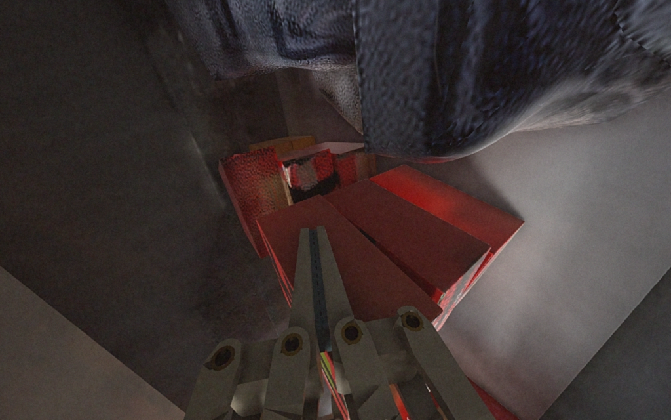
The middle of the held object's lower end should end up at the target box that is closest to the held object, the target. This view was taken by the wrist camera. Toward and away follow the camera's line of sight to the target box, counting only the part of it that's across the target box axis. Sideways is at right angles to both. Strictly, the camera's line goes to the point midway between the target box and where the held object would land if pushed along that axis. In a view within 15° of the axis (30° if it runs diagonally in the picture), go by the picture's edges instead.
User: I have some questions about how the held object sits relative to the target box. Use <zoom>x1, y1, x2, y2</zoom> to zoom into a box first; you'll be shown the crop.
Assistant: <zoom>250, 120, 550, 420</zoom>
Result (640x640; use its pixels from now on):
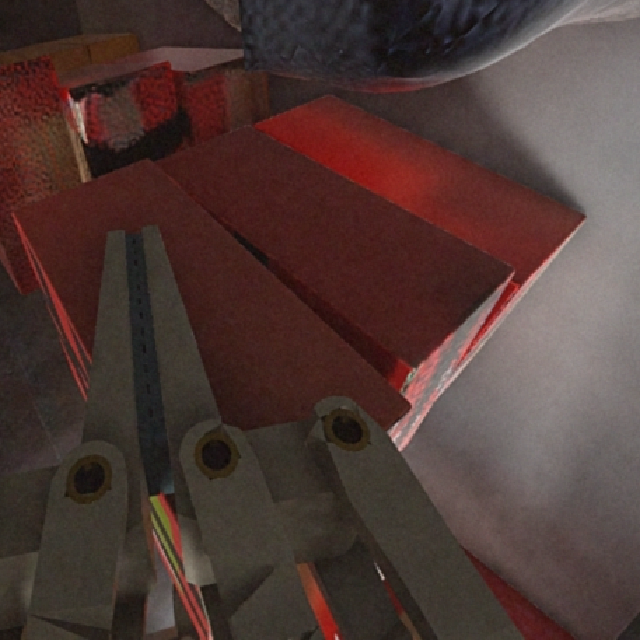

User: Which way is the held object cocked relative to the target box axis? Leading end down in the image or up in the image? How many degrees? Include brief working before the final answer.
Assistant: Leading end at (235, 346)
10 mm back along its center line: (214, 359)
If it were straight, that would be at (215, 360)
The difference has a component of 0.8 px up in the image
At about 2.74 px/mm, that's 0.8 / 2.74 = 0.3 mm
Its back end leans asin(0.3 / 10) = 2° that way, so its leading end points down in the image
=> 2 deg down

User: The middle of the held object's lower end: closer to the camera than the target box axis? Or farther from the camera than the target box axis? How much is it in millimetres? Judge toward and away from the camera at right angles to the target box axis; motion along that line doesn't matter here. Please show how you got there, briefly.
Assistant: Leading end at (235, 346), target box at (238, 342)
Gap along the axis ≈ 4.7 mm
Pushed straight on, it lands at (243, 340)
Its miss has a component of 5.9 px closer to the camera
Scale that way ≈ 1.01 px/mm
Offset = 5.9 / 1.01 = 5.8 mm
=> 5.8 mm closer

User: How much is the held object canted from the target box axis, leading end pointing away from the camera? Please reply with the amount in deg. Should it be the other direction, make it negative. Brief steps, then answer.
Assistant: Leading end at (235, 346)
10 mm back along its center line: (214, 359)
If it were straight, that would be at (215, 360)
The difference has a component of 0.5 px farther from the camera
At about 0.91 px/mm, that's 0.5 / 0.91 = 0.5 mm
Its back end leans asin(0.5 / 10) = 3° that way, so its leading end points closer to the camera
=> -3

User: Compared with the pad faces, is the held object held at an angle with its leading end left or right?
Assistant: right

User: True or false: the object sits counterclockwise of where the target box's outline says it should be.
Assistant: False.

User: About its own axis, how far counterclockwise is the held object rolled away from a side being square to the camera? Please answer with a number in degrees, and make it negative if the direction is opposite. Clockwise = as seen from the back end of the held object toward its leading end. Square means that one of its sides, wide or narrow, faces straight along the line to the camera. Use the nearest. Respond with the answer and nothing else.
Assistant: 24

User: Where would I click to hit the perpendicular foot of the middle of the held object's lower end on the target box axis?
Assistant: (229, 348)

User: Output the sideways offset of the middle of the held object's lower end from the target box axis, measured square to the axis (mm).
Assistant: 5.9
